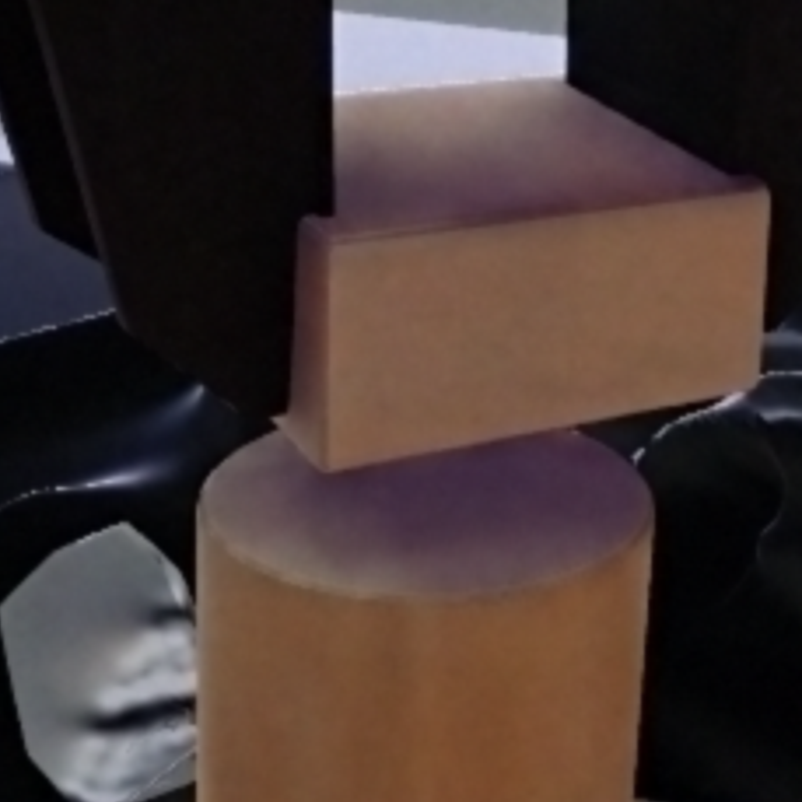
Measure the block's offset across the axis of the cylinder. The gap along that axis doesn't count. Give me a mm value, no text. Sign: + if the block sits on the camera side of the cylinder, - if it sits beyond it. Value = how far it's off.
-6.2

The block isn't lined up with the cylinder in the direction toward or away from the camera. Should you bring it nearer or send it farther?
Nearer

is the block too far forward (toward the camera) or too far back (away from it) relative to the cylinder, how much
too far back, 6.2 mm

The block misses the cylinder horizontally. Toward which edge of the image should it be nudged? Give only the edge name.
left

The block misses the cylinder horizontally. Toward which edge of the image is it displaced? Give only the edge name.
right

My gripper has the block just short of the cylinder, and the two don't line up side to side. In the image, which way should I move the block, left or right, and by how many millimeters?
Left, 1.3 mm
